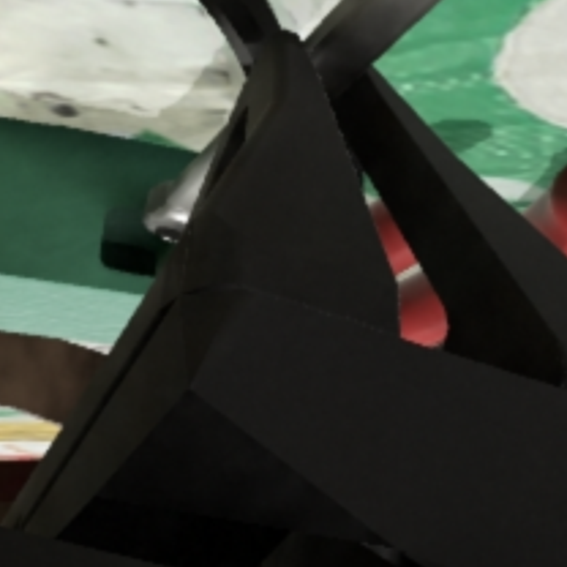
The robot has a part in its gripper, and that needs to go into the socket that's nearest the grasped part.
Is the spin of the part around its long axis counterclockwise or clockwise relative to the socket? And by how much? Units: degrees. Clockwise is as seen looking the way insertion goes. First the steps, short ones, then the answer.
Across its leading end, its midline runs from [149, 217] to [186, 230]
Matched to the socket, that would run from [148, 220] to [186, 226]
So it's rolled about 10° clockwise
Answer: Clockwise, 10°
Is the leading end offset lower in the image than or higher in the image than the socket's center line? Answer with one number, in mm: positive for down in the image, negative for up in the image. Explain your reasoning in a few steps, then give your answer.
Leading end at [167, 223], socket at [146, 242]
Gap along the axis ≈ 2.6 mm
Pushed straight in, it lands at [163, 227]
Its miss has a component of 17.3 px up in the image
Scale that way ≈ 4.72 px/mm
Offset = 17.3 / 4.72 = 3.7 mm
Answer: -3.7
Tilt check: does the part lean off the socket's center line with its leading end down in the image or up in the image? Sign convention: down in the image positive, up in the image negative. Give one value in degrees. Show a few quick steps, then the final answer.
Leading end at [167, 223]
50 mm back along its center line: [258, 132]
If it were straight, that would be at [259, 137]
The difference has a component of 4.9 px up in the image
At about 5.36 px/mm, that's 4.9 / 5.36 = 0.9 mm
Its tail end leans asin(0.9 / 50) = 1° that way, so its leading end points down in the image
Answer: 1
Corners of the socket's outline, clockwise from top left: [106, 202], [193, 217], [187, 282], [97, 268]
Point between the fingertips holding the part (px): [306, 71]
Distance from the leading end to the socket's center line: 5.0 mm
